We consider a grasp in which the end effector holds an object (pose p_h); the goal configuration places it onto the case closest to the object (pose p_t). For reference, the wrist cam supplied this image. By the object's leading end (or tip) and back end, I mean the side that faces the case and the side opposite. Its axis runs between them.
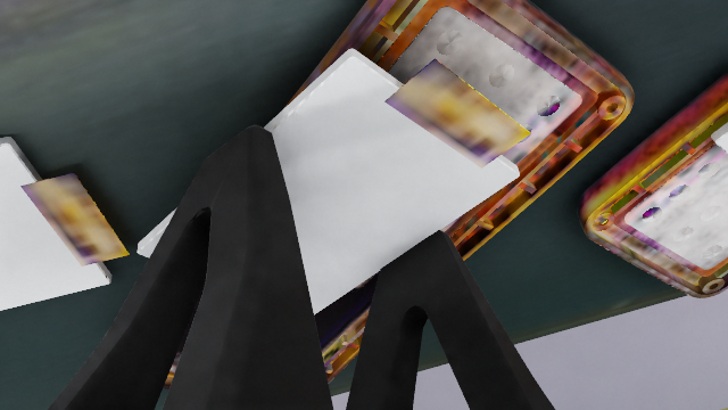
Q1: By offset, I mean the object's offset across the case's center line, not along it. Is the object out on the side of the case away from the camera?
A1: No

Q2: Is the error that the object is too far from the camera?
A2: No

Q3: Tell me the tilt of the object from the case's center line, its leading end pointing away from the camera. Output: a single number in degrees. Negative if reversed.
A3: -5

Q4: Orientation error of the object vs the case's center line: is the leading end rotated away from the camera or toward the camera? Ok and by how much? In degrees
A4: Toward, 5 deg

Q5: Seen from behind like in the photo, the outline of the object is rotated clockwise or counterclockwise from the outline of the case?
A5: clockwise

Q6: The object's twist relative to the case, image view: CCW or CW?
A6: CW

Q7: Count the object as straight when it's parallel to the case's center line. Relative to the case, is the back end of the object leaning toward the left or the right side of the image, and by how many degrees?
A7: Toward the left side, 2 degrees
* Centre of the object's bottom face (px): (324, 205)
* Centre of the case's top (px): (338, 248)
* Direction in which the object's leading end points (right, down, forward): [-0.11, -0.76, 0.64]
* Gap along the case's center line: 7 mm
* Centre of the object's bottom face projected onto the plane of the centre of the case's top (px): (320, 180)
